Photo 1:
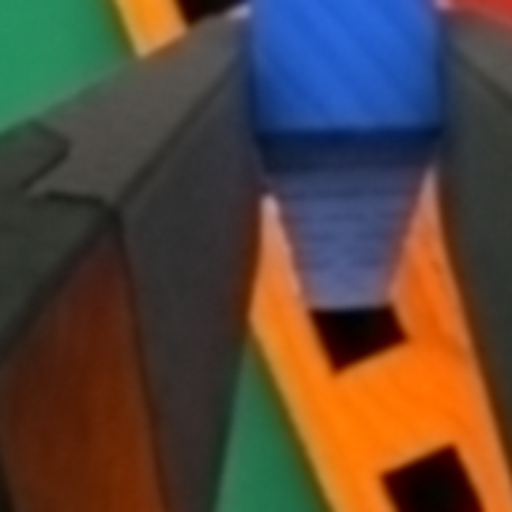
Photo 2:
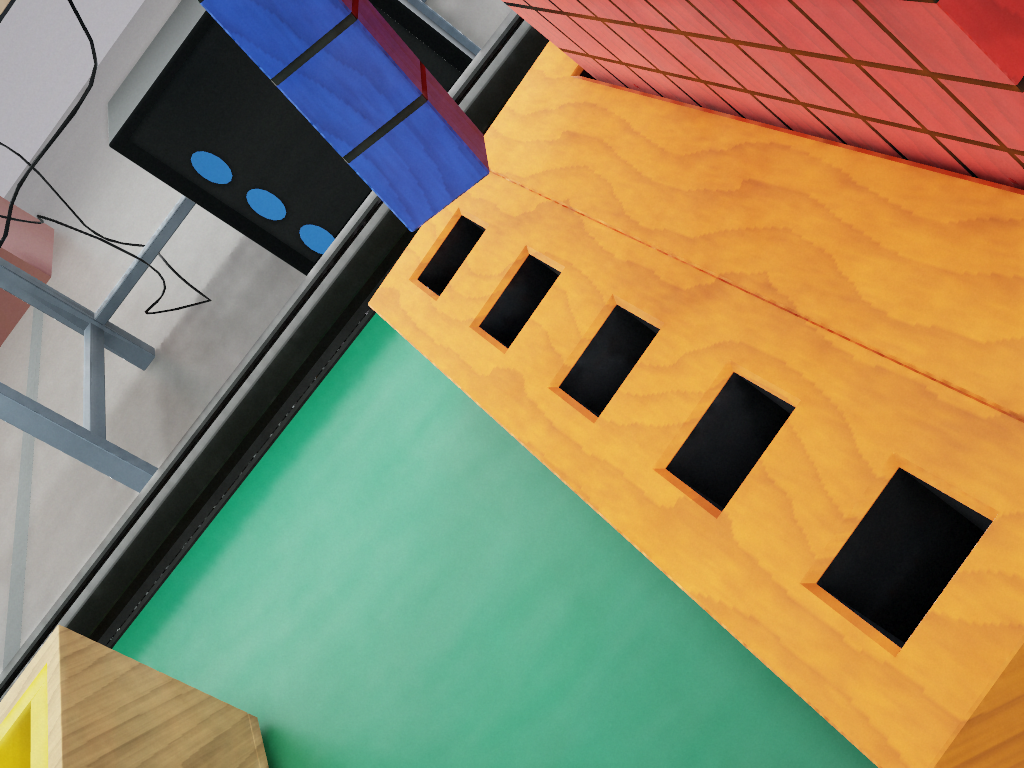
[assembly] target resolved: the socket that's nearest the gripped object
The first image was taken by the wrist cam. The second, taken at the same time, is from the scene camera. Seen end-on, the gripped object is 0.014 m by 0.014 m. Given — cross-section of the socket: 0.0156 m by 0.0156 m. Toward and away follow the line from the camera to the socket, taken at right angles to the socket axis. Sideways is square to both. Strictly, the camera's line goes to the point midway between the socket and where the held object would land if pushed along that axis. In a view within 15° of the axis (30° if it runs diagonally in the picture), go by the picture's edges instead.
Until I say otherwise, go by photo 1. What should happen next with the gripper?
Swing the gripped object's back end 10° to the left and 5° toward the bottom of the picture, pivoting on its leading end. Roll it 21° anticlockwise, as seen from its back end. Shift the gripped object 4 mm to the left and 9 mm toward the bottom of the picture. Then push it straight in.
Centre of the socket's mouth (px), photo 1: (354, 320)
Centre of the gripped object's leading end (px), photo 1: (343, 265)
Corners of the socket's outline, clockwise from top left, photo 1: (297, 298), (376, 262), (412, 342), (332, 377)
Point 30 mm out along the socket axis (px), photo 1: (323, 322)
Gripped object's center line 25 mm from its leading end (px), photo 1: (343, 244)
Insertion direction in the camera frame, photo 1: [0.17, 0.17, 0.97]
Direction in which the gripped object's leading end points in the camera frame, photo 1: [-0.01, 0.26, 0.96]
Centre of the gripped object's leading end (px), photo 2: (449, 183)
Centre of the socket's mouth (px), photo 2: (603, 356)
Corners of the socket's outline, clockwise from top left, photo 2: (612, 297), (660, 325), (594, 419), (550, 385)
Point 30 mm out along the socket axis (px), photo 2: (450, 247)
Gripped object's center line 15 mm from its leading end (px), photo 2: (379, 105)
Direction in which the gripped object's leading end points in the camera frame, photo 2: [0.61, 0.65, 0.45]
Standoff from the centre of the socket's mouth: 33 mm
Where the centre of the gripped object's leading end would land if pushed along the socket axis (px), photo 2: (612, 303)
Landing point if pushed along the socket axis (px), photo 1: (374, 269)
